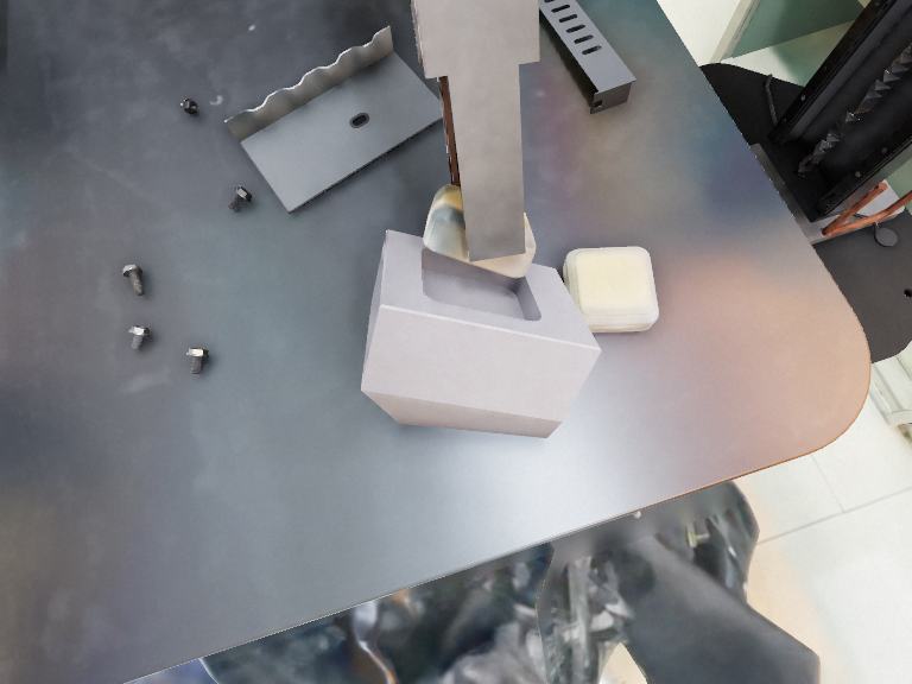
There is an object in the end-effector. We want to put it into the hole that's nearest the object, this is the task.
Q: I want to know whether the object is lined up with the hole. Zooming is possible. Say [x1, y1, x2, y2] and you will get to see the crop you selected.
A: [340, 150, 590, 400]
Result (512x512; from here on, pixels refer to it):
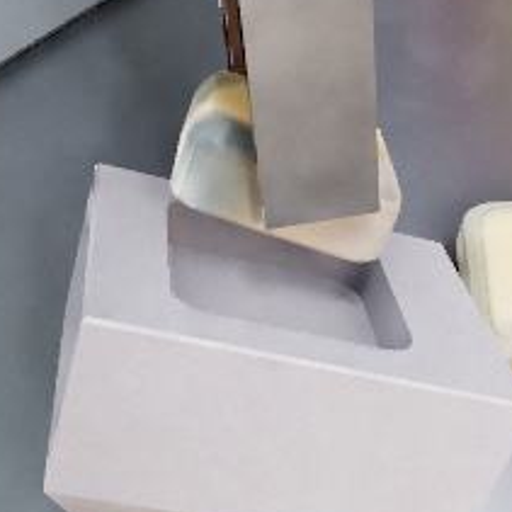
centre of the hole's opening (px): (283, 270)
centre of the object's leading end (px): (272, 197)
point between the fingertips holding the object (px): (298, 156)
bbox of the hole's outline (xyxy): [164, 195, 421, 357]
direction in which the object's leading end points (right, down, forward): [-0.33, 0.80, 0.50]
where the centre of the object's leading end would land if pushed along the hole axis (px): (267, 213)

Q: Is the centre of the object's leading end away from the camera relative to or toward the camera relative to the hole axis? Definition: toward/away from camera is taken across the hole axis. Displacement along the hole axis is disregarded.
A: away

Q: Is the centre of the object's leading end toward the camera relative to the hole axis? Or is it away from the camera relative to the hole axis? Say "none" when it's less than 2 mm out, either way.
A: away

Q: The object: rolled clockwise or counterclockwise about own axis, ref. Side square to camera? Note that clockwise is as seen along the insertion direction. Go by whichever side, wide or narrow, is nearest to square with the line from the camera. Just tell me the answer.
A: counterclockwise

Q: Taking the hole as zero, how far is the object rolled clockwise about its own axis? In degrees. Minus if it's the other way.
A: 6

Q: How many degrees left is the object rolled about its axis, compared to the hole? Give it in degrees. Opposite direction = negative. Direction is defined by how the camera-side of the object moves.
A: 6

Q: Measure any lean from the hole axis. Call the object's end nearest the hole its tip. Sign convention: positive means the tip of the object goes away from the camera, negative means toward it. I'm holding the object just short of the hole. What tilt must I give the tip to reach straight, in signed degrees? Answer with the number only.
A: 2

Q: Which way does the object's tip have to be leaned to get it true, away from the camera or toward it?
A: Away

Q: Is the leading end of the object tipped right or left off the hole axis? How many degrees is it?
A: 3 degrees left

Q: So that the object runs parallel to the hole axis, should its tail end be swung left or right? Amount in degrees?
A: 3 degrees left
